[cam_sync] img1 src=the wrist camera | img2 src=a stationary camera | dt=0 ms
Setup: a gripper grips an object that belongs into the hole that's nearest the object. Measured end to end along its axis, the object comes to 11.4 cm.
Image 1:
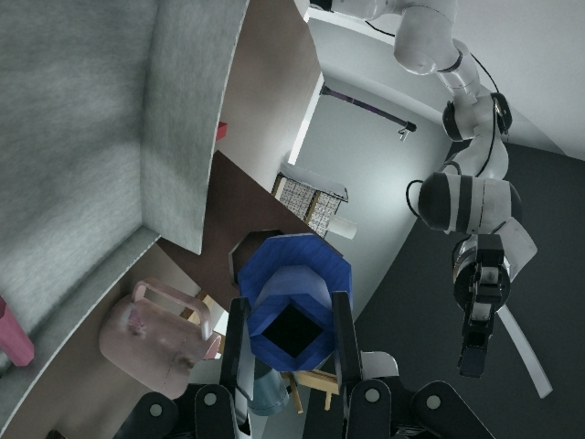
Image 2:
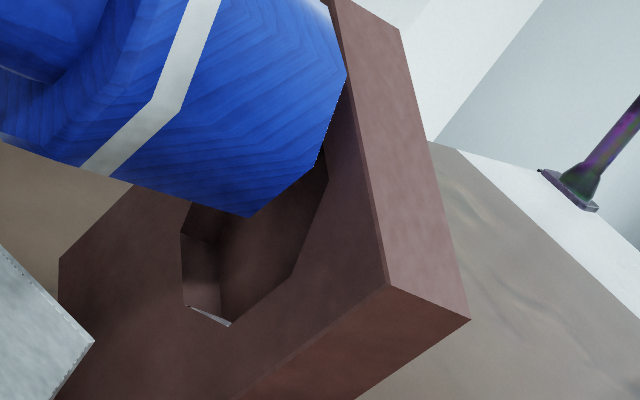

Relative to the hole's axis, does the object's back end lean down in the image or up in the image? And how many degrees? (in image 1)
Down, 6°
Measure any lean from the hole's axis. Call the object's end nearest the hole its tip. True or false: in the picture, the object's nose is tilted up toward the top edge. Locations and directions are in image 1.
True
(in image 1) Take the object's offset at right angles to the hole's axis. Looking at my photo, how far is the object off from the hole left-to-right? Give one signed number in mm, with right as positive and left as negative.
+26.5 mm
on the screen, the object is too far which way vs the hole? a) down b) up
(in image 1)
a
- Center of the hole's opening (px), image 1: [265, 267]
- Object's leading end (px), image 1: [297, 270]
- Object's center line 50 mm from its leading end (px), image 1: [295, 288]
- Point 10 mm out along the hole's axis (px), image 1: [264, 268]
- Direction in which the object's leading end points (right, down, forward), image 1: [0.04, -0.03, 1.00]
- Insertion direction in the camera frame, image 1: [0.01, 0.08, 1.00]
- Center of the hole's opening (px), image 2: [248, 208]
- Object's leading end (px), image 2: [261, 106]
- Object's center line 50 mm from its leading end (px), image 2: [108, 33]
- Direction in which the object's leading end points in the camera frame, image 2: [0.70, 0.29, 0.65]
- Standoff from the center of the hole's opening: 10.4 mm
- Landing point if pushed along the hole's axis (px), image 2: [291, 121]
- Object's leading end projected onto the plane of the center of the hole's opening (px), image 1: [297, 269]
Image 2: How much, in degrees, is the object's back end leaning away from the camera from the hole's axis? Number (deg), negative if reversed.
-6
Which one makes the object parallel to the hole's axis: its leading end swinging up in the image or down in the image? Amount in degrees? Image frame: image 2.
Down, 1°
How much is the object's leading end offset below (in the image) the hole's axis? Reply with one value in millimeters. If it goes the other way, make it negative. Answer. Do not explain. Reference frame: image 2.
-26.5
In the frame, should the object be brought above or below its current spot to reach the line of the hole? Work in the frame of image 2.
Below
